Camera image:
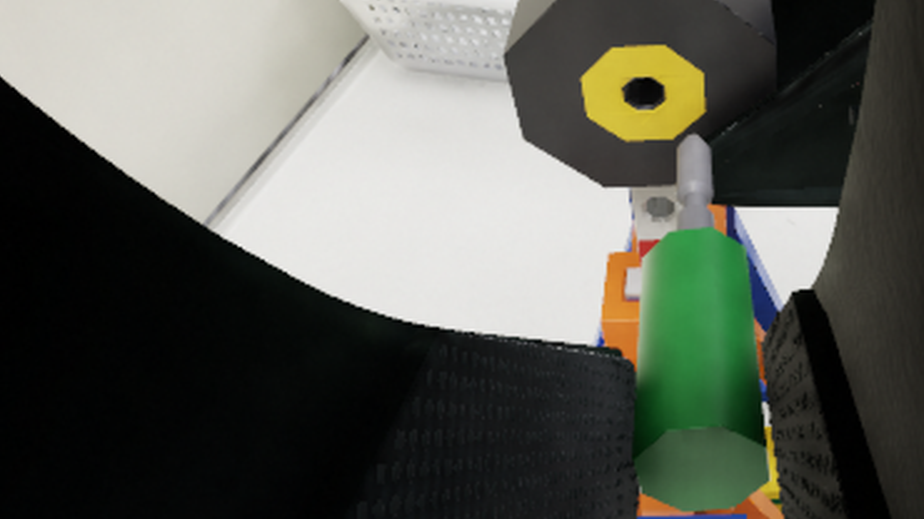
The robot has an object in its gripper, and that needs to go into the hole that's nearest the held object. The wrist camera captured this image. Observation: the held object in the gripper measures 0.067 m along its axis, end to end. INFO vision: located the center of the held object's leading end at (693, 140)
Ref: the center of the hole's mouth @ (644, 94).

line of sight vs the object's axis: 34°
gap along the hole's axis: 7.7 mm
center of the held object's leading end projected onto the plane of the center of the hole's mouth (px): (692, 112)
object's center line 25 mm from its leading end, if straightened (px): (695, 247)
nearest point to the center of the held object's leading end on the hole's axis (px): (642, 122)
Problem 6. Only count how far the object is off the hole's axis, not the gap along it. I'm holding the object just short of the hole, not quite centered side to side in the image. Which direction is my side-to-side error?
Rightward.
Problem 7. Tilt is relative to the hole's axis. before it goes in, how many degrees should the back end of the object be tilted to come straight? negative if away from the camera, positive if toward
-9°
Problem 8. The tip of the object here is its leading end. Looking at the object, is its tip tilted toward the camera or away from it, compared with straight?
away
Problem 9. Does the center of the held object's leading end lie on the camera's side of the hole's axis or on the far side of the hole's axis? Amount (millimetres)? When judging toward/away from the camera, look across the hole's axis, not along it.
4.1 mm to the far side
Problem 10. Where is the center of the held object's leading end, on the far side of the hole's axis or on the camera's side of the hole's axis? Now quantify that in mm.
4.1 mm to the far side
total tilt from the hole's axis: 9°
